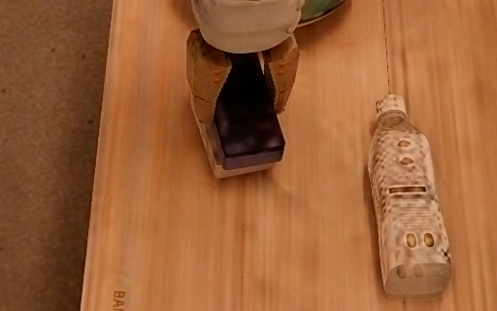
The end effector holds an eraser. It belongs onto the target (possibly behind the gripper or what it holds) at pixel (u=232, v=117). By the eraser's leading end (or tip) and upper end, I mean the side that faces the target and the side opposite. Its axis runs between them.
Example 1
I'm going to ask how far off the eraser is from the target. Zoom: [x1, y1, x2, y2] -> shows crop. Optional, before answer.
[120, 10, 320, 210]
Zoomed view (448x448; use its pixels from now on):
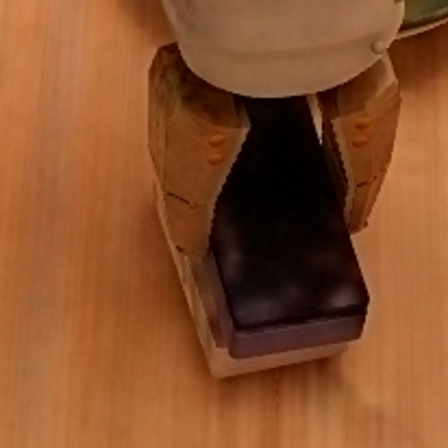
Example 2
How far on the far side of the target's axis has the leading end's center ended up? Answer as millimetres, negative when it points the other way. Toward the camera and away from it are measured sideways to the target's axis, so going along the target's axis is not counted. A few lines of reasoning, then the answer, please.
Leading end at (261, 230), target at (251, 240)
Gap along the axis ≈ 12.6 mm
Pushed straight on, it lands at (259, 247)
Its miss has a component of 5.6 px toward the camera
Scale that way ≈ 1.8 px/mm
Offset = 5.6 / 1.8 = 3.1 mm
So: -3.1
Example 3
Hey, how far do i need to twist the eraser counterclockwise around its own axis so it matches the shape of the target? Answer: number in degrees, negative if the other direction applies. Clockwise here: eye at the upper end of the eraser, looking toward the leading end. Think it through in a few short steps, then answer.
Across its leading end, its midline runs from (196, 240) to (325, 219)
Matched to the target, that would run from (196, 242) to (324, 218)
So it's rolled about 2° clockwise
So: 2
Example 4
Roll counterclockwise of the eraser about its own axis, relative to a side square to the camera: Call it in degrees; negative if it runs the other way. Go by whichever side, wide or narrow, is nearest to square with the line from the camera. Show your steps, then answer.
Across its leading end, its midline runs from (196, 240) to (325, 219)
Square to the camera, that would run from (195, 219) to (327, 240)
So it's rolled about 22° counterclockwise
So: 22
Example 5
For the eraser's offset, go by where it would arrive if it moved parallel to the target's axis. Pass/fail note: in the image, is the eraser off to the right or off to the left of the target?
Off to the right
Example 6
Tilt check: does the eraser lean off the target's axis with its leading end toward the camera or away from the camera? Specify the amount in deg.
Away, 3°
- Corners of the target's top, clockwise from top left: (152, 161), (285, 136), (354, 323), (216, 351)
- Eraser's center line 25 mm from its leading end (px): (266, 198)
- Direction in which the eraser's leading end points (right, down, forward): [-0.10, 0.53, 0.85]
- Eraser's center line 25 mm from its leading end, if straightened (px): (264, 195)
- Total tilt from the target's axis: 4°
